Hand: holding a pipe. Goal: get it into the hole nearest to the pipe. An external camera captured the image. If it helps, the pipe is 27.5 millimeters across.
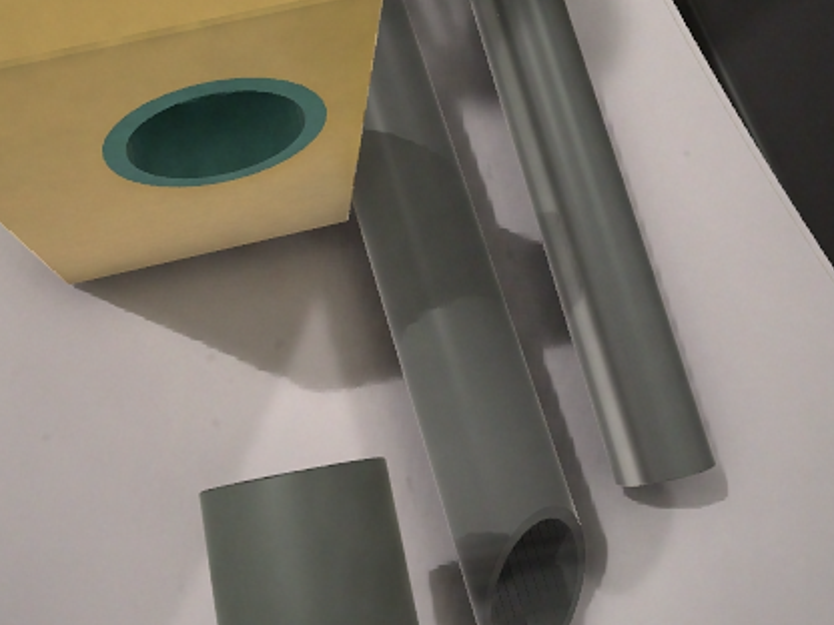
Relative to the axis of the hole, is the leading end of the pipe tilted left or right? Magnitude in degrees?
Right, 3.5°
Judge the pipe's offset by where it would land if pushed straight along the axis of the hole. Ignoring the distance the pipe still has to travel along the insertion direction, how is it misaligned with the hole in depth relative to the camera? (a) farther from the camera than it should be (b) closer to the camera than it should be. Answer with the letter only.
b
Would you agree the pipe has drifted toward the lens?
Yes
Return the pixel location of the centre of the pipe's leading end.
x=292, y=474
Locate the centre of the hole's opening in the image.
x=217, y=138
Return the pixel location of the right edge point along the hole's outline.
x=305, y=119
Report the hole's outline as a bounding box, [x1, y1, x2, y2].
[125, 90, 305, 178]
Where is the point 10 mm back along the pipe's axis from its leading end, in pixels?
x=304, y=545
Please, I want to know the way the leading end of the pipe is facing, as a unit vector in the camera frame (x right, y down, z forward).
[-0.18, -0.95, 0.26]
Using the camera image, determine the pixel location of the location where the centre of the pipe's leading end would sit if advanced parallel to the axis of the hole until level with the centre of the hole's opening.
x=210, y=119
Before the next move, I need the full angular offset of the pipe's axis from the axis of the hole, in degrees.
3.5°
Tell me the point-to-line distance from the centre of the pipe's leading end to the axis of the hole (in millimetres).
8 mm
